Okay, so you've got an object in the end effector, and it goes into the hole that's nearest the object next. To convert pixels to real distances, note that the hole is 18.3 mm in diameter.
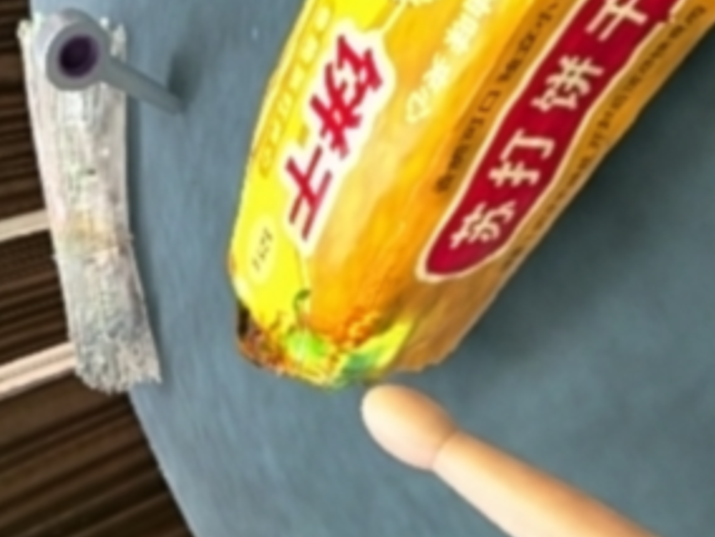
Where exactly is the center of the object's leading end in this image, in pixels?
(367, 396)

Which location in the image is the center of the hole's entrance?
(78, 56)

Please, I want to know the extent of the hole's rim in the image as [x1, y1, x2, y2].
[59, 37, 96, 75]

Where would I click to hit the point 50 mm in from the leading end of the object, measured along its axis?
(578, 535)

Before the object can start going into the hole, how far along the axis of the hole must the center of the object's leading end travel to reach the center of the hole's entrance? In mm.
Unclear from this far: roughly 212 to 245 mm. A closer look would settle it.

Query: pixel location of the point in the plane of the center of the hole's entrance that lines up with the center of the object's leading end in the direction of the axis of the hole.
(77, 68)

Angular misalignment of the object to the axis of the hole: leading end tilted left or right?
Left

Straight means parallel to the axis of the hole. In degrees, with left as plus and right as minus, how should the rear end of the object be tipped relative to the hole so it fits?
+11°

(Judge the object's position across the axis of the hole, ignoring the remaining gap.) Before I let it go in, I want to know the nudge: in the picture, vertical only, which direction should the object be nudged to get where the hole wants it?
Up

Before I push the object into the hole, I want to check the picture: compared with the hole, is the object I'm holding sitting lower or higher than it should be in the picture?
lower
